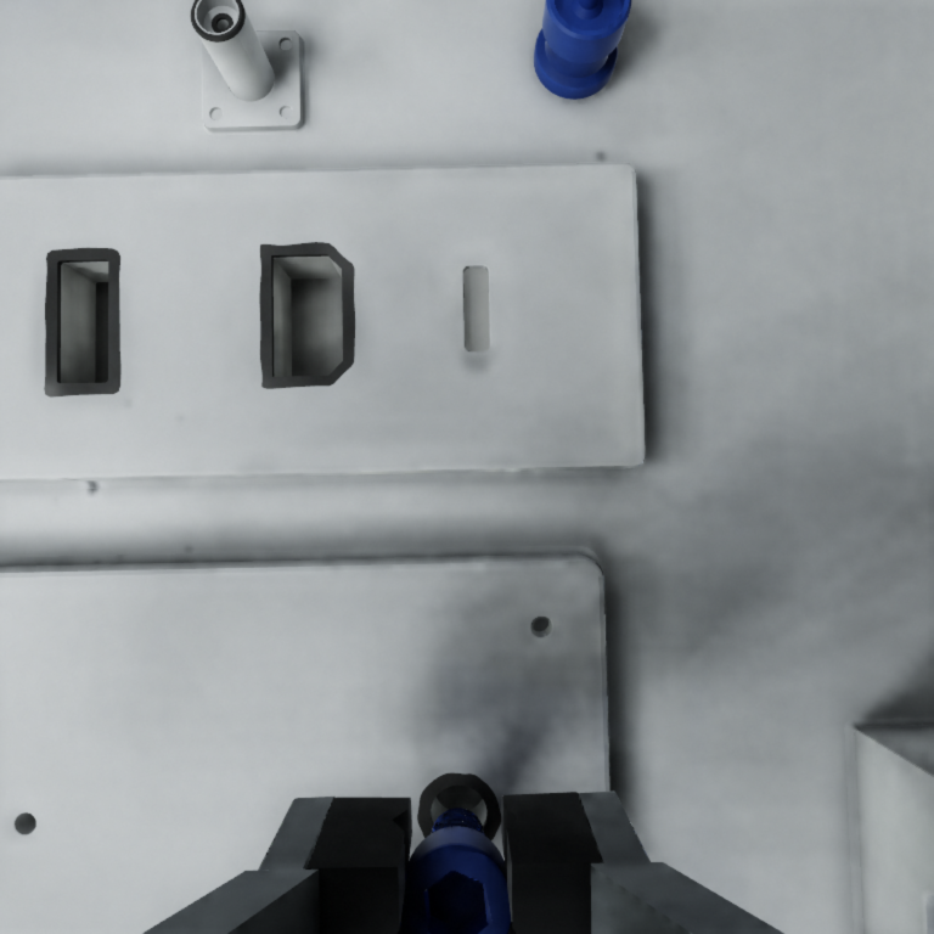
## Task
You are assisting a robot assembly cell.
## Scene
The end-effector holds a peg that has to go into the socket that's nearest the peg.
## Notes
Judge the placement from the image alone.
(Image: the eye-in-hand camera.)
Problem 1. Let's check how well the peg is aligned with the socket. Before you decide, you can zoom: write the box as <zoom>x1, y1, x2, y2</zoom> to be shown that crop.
<zoom>350, 704, 580, 934</zoom>
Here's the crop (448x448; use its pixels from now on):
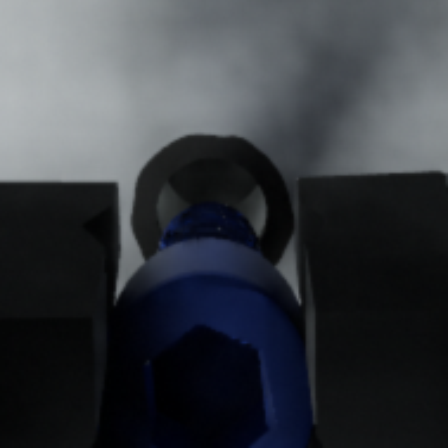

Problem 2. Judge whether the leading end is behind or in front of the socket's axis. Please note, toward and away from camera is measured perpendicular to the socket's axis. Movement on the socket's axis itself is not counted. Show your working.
Leading end at (209, 257), socket at (211, 214)
Gap along the axis ≈ 1.8 mm
Pushed straight in, it lands at (209, 245)
Its miss has a component of 31.6 px away from the viewer
Scale that way ≈ 12.64 px/mm
Offset = 31.6 / 12.64 = 2.5 mm
Final answer: behind

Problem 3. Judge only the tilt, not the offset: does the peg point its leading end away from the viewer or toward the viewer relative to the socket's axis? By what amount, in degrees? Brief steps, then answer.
Leading end at (209, 257)
20 mm back along its center line: (207, 346)
If it were straight, that would be at (203, 426)
The difference has a component of 74.4 px toward the viewer
At about 16.15 px/mm, that's 74.4 / 16.15 = 4.6 mm
Its tail end leans asin(4.6 / 20) = 13° that way, so its leading end points away from the viewer
Final answer: 13 deg away
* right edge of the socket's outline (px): (267, 216)
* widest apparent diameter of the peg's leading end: 117 px
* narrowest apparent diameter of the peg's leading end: 103 px
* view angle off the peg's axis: 14 deg
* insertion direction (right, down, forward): [0.00, 0.04, 1.00]
